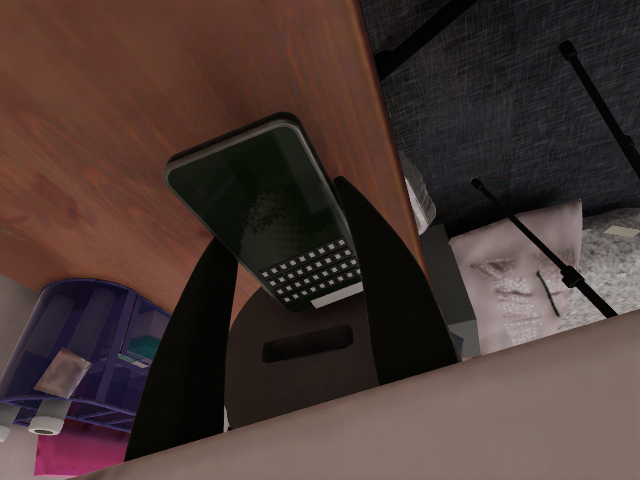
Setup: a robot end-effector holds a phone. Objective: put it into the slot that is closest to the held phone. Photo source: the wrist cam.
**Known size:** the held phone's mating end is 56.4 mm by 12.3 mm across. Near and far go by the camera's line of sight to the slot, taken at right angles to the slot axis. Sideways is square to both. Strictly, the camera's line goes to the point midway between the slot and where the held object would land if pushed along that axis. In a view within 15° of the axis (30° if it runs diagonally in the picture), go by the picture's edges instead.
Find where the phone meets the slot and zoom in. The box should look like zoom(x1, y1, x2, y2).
zoom(120, 50, 510, 440)
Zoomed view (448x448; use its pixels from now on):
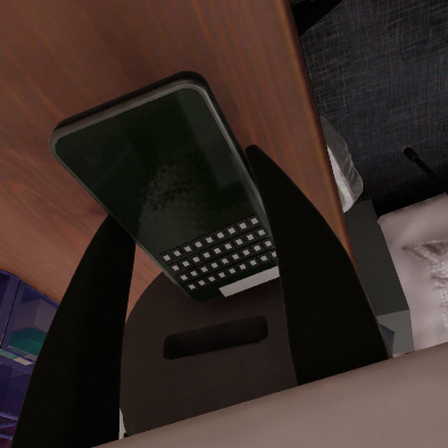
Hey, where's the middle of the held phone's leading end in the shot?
(246,280)
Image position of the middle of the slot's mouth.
(213,337)
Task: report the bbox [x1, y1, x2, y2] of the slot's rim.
[163, 315, 268, 359]
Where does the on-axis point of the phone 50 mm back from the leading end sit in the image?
(193,210)
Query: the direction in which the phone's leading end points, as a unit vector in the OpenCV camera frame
[0.46, 0.67, 0.58]
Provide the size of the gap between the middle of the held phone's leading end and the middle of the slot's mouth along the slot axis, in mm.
18.5 mm
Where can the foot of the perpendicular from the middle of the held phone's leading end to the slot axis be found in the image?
(197,324)
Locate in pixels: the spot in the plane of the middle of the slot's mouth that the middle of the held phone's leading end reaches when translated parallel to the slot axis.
(259,297)
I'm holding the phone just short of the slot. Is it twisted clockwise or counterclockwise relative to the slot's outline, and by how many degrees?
Counterclockwise, 5.6 degrees.
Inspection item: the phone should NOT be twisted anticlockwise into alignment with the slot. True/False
True
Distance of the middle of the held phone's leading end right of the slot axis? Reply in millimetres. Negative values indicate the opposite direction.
31.0
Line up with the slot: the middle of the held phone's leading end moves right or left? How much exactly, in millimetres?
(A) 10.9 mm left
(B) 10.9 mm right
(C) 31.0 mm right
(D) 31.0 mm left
D
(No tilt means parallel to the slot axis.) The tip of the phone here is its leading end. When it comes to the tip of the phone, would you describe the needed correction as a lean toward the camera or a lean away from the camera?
Away
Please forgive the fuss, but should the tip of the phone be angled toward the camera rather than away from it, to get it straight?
No
